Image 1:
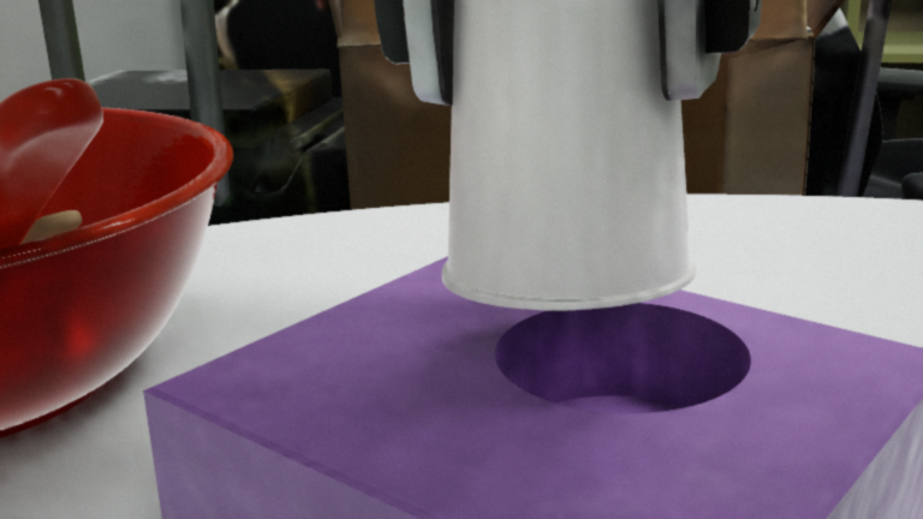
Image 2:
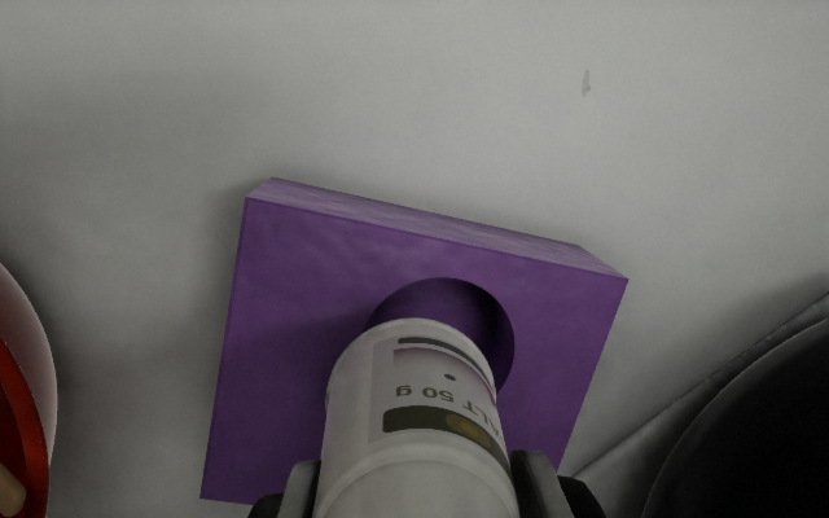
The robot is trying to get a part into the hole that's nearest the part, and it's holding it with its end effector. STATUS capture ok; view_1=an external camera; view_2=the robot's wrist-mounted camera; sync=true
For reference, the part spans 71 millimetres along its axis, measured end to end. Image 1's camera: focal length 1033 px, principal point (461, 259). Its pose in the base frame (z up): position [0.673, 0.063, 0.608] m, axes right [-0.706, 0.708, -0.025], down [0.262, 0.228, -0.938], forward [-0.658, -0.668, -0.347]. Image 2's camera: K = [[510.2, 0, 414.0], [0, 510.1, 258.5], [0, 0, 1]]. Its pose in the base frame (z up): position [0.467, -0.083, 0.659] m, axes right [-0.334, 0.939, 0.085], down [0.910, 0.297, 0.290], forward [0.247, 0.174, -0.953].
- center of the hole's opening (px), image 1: (621, 351)
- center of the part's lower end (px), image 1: (568, 278)
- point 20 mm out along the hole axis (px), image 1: (624, 251)
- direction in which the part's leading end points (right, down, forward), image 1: [0.05, 0.97, 0.24]
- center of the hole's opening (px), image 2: (437, 354)
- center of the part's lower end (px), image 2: (411, 399)
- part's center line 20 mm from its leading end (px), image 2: (411, 440)
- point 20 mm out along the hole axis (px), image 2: (446, 390)
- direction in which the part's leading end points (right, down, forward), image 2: [-0.02, -0.21, 0.98]
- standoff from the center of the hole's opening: 15 mm
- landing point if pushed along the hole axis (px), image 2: (407, 370)
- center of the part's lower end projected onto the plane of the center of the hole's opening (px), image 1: (567, 353)
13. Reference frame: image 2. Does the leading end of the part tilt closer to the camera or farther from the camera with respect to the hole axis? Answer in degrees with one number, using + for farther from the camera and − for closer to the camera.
6
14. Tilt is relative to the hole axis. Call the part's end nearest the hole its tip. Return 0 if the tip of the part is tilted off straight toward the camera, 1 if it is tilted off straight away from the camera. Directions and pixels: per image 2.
1
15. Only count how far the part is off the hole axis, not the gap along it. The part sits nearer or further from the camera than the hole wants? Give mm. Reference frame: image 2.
Further, 3 mm.
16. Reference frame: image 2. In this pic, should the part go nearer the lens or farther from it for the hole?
Nearer
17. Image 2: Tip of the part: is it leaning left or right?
Right.
